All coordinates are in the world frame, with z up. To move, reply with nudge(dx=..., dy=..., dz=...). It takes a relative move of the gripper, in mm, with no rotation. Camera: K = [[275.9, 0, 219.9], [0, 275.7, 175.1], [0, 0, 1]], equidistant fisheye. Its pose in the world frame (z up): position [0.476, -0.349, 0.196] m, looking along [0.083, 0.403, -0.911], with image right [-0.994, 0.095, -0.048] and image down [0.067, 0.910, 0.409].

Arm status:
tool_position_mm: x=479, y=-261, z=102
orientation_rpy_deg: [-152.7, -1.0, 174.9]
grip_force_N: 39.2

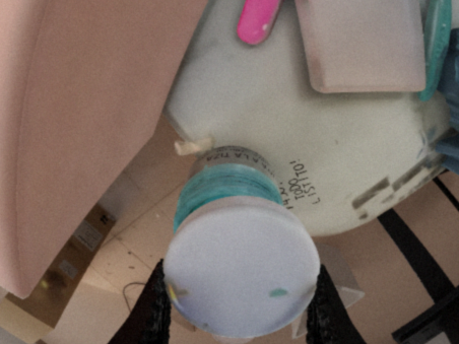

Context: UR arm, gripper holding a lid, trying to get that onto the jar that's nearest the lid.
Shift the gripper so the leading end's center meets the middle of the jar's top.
nudge(dx=7, dy=8, dz=-30)
